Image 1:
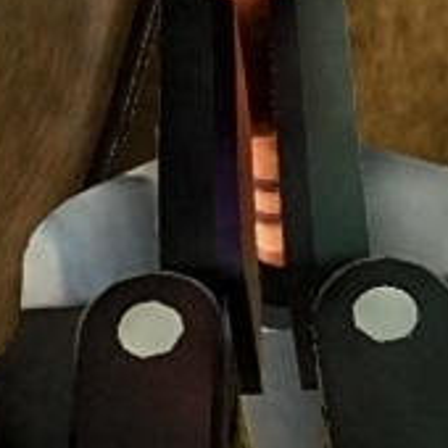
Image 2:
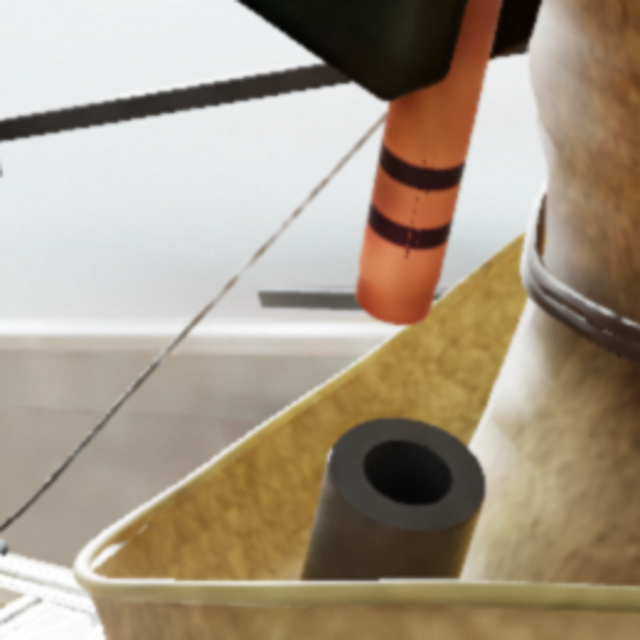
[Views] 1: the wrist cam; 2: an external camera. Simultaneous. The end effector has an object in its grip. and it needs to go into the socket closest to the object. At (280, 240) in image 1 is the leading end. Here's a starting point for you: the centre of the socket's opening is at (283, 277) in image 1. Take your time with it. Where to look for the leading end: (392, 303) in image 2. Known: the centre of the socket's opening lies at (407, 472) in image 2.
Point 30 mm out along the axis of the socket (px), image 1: (268, 133)
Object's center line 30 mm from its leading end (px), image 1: (262, 83)
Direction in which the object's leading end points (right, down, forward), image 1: [0.03, 0.60, 0.80]
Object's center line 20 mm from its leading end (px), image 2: (428, 127)
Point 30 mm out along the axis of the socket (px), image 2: (471, 237)
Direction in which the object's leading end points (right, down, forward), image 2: [-0.12, 0.76, 0.64]
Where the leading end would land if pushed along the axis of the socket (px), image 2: (360, 436)
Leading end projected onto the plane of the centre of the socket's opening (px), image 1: (289, 319)
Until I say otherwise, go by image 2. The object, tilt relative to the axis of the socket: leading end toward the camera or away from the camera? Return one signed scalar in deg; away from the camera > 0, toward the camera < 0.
-1
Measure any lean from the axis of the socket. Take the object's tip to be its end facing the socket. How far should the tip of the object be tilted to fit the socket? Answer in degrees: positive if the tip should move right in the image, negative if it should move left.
-2°
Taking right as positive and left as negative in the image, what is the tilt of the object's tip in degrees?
2°
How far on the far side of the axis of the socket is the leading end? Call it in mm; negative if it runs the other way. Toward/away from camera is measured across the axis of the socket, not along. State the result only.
3
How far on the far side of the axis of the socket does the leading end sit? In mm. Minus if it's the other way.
3
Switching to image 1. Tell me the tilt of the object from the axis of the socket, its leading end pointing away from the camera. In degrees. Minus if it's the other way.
2
